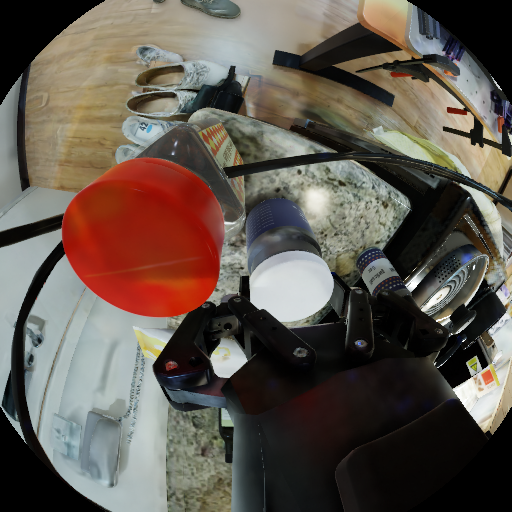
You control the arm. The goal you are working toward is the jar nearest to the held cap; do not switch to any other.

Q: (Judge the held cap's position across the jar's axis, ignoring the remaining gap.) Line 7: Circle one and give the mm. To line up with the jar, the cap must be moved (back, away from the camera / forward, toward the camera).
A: Forward, toward the camera, 3.6 mm
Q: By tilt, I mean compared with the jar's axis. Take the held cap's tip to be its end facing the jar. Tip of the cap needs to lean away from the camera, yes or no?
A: No
